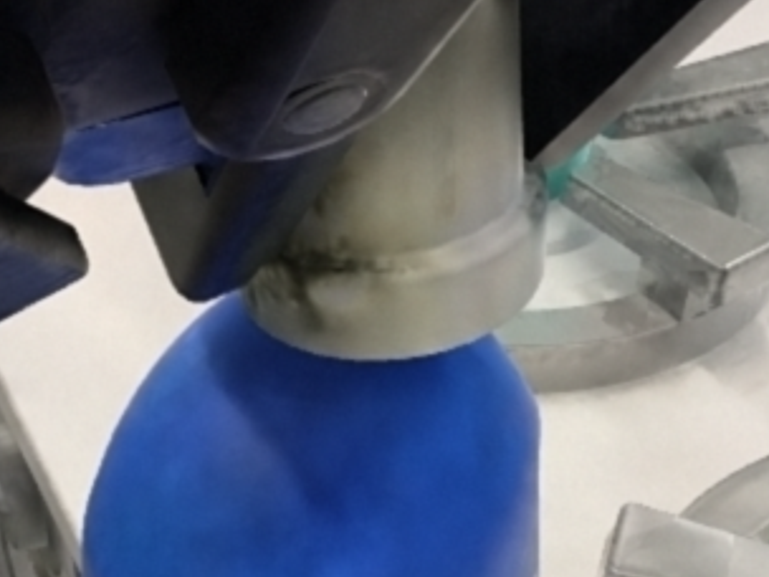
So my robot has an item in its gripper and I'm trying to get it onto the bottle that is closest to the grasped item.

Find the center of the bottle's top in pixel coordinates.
(311, 327)
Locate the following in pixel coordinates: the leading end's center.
(389, 272)
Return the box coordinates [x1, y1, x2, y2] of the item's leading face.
[237, 193, 544, 363]
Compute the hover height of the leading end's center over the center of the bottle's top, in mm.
4.7 mm
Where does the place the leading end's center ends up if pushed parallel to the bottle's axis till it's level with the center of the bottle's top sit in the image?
(386, 320)
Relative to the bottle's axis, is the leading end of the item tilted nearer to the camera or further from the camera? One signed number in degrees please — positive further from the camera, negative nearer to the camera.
-2
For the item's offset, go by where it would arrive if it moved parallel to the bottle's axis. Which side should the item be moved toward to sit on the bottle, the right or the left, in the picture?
left
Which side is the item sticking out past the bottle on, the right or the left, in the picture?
right
